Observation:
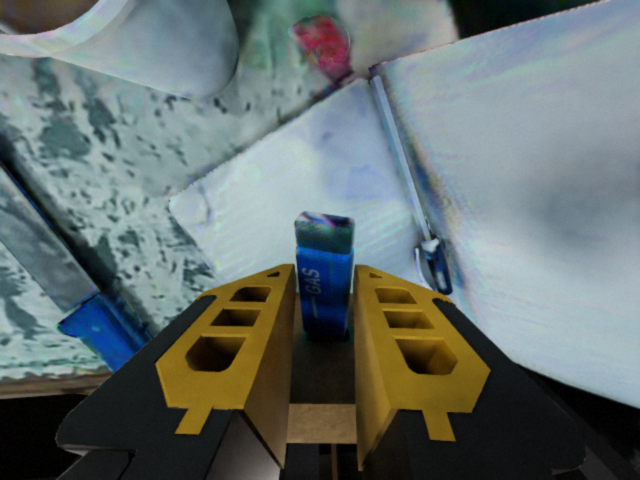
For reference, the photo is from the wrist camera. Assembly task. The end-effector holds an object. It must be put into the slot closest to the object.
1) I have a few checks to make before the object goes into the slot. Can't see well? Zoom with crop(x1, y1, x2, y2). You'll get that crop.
crop(240, 170, 450, 380)
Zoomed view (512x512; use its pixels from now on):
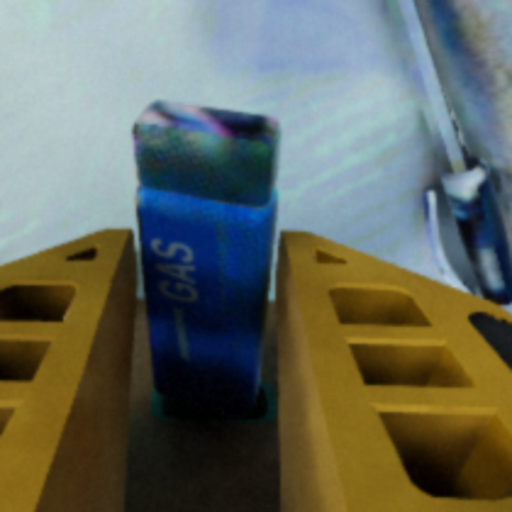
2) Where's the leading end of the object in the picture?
[205, 390]
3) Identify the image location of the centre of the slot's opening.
[213, 399]
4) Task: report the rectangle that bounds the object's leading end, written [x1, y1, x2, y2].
[152, 359, 258, 425]
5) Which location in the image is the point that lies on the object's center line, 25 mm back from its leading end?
[206, 313]
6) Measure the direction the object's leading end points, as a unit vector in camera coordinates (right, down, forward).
[0.01, 0.81, 0.59]
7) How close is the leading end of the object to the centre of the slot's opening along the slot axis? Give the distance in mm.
1.9 mm
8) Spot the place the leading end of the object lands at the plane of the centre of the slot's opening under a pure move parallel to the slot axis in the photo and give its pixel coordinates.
[205, 397]
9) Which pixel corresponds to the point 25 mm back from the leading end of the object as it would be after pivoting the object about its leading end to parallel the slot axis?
[209, 287]
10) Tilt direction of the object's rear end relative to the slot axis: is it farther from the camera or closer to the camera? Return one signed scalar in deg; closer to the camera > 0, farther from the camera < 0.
17
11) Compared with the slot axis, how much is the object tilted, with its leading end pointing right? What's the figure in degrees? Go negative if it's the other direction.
1
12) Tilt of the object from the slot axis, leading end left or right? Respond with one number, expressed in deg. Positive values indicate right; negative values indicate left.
1
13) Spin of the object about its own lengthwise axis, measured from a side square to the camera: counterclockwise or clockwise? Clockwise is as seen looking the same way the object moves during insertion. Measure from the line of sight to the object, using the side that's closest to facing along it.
Clockwise
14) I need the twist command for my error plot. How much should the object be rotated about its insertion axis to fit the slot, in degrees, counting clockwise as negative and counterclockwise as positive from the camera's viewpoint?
18°
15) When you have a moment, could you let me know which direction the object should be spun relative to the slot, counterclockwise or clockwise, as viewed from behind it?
Counterclockwise
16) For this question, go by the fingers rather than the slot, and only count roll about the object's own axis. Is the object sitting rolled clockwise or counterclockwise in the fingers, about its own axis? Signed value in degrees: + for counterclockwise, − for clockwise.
-15
